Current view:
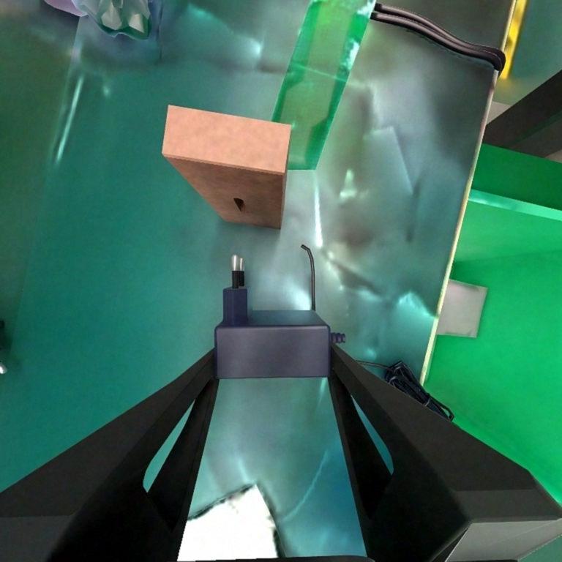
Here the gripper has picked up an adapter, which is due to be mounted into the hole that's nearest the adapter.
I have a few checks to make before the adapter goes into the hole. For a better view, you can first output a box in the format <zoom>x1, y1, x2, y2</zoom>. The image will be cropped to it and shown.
<zoom>110, 170, 350, 410</zoom>
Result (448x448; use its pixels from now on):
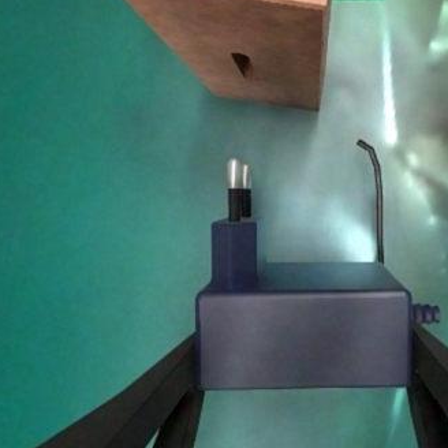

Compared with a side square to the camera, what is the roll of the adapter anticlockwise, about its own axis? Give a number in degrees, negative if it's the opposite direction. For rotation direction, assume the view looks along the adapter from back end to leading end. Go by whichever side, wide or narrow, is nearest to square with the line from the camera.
+11

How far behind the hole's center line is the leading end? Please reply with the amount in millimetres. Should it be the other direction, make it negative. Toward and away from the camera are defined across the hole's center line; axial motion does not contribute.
-1.9

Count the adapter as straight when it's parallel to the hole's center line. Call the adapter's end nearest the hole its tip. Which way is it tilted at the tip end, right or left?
left

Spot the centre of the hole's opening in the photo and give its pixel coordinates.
[246, 68]

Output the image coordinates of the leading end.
[240, 160]

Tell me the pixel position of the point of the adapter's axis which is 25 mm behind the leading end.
[241, 237]

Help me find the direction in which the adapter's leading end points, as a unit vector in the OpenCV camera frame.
[0.00, -1.00, -0.04]

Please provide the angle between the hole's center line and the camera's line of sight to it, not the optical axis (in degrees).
72

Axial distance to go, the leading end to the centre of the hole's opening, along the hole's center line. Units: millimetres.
30.3 mm

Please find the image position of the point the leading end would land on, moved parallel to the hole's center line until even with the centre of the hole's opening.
[253, 67]
